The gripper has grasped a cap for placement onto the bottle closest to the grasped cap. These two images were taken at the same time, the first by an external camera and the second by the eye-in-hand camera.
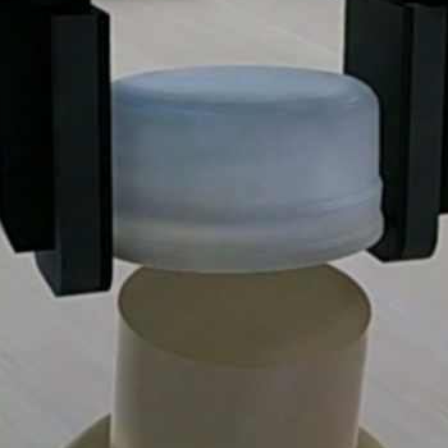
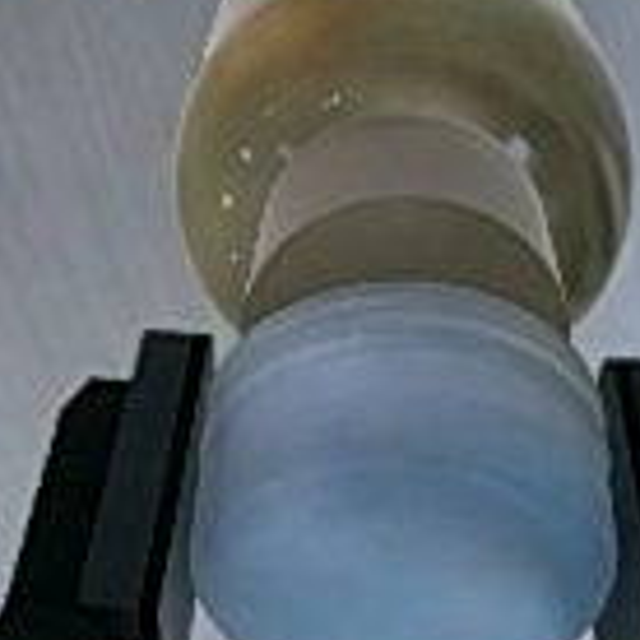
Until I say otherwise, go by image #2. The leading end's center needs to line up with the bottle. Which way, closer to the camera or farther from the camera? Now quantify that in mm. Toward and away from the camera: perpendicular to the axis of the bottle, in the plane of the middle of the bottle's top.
closer, 5.6 mm
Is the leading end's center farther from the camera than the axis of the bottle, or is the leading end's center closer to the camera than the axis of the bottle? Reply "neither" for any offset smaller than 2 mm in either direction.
farther
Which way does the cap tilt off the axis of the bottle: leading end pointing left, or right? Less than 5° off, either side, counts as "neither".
neither
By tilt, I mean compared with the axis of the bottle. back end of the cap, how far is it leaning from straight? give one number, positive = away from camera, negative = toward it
+12°
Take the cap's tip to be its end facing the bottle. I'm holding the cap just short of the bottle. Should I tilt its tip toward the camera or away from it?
Away from the camera.
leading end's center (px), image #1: (237, 231)
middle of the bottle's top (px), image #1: (246, 301)
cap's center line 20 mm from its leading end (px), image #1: (237, 91)
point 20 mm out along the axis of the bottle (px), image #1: (257, 169)
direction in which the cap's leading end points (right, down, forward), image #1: [-0.02, 0.99, 0.13]
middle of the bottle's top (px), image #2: (404, 348)
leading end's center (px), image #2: (403, 435)
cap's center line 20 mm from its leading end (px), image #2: (403, 590)
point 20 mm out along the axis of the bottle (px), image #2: (405, 456)
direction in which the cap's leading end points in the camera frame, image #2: [0.00, -0.55, 0.83]
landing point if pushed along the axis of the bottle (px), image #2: (402, 393)
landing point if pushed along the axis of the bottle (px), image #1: (233, 282)
